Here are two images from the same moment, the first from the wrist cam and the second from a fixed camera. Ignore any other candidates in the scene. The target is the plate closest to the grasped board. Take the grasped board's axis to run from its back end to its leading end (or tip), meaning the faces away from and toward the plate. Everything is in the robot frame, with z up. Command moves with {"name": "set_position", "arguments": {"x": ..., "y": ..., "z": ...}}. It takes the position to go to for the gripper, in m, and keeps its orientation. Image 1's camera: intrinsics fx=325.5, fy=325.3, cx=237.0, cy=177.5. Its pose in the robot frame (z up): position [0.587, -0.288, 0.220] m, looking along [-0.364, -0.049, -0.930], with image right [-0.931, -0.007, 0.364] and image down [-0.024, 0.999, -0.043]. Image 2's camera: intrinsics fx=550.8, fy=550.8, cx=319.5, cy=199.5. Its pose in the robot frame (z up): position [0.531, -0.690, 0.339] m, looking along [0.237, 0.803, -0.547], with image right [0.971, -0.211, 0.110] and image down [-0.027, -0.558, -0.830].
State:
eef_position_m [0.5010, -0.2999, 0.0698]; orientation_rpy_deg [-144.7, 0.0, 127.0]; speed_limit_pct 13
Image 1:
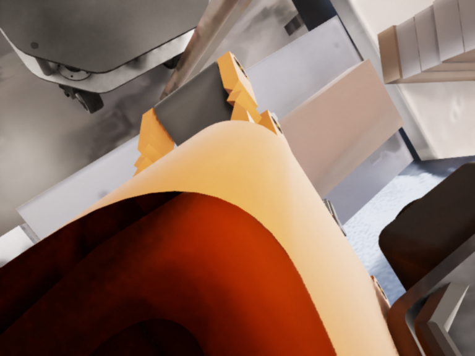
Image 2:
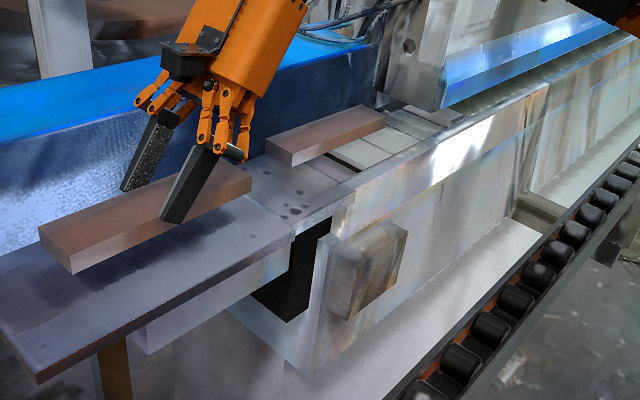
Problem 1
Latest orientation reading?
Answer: [-144.7, 0.0, 127.0]
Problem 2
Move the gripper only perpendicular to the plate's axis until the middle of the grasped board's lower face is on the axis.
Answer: {"name": "set_position", "arguments": {"x": 0.4877, "y": -0.3022, "z": 0.0698}}
